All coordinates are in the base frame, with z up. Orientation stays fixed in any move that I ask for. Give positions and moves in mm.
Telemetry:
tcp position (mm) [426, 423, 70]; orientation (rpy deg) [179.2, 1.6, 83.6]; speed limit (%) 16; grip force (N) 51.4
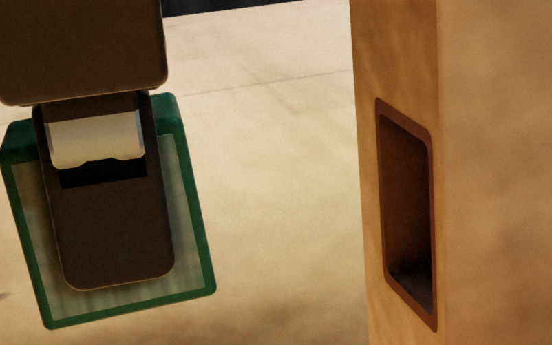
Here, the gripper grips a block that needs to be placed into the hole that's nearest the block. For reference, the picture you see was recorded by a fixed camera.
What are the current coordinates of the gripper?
[426, 423, 70]

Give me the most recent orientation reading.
[179.2, 1.6, 83.6]

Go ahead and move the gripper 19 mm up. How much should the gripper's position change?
[0, 0, 19]
